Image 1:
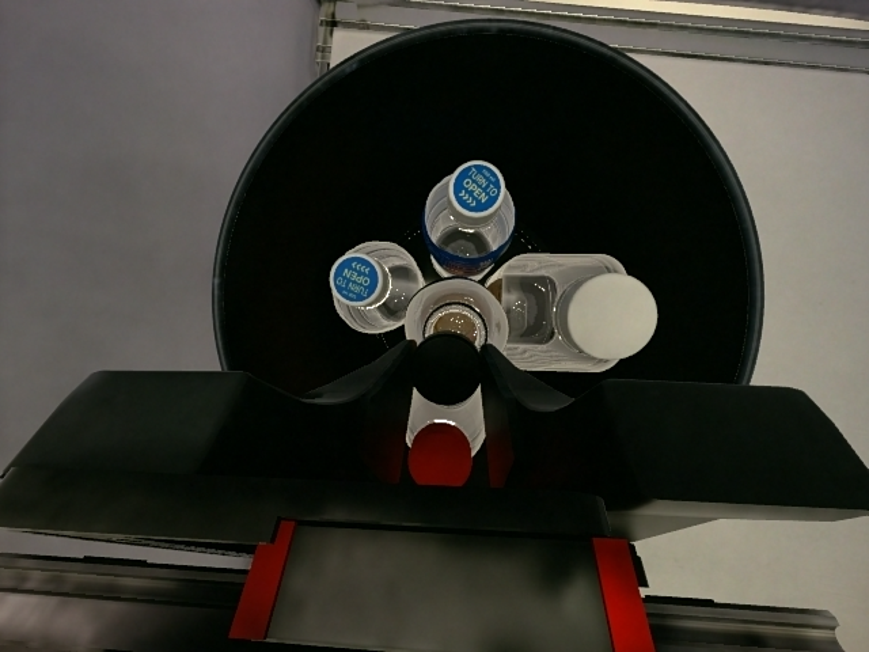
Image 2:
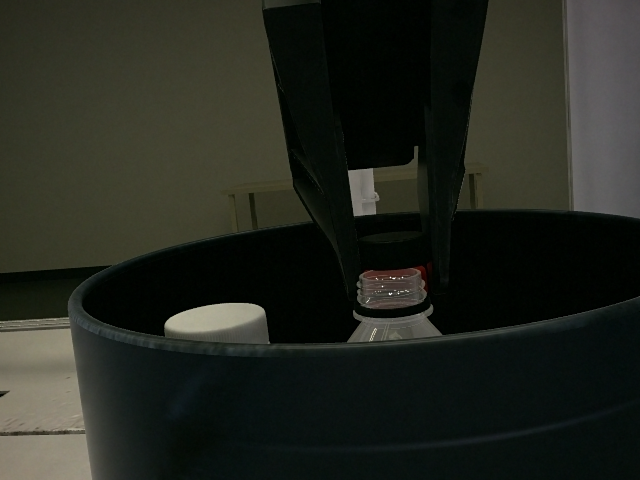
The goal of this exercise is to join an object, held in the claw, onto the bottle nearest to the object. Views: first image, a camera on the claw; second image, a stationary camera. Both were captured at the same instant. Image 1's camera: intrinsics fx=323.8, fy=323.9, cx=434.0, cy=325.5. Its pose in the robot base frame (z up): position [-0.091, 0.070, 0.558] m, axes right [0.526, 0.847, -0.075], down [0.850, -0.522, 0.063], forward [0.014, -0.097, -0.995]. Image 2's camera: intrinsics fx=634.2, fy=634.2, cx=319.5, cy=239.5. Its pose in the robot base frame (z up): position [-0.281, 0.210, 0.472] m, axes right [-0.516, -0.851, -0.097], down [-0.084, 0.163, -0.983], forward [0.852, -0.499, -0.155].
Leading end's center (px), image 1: (446, 364)
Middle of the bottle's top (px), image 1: (454, 336)
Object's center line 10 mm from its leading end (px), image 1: (445, 369)
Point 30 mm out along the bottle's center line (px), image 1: (453, 345)
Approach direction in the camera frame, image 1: [0.07, -0.06, 1.00]
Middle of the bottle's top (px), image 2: (389, 273)
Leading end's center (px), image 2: (394, 263)
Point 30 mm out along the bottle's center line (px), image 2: (383, 199)
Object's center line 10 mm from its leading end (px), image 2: (392, 239)
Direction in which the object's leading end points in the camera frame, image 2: [0.10, 0.99, 0.13]
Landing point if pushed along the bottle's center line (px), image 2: (394, 267)
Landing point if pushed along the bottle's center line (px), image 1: (446, 364)
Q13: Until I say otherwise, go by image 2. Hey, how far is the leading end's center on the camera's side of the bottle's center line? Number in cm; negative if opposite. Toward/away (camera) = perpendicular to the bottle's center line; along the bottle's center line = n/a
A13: -1.23
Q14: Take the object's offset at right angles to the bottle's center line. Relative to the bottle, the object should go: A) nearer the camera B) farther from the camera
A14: A
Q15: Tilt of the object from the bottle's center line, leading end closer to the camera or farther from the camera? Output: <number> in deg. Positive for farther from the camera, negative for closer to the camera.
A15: -1.5
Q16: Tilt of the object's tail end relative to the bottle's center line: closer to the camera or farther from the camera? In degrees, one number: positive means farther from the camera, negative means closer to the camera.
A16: 1.5
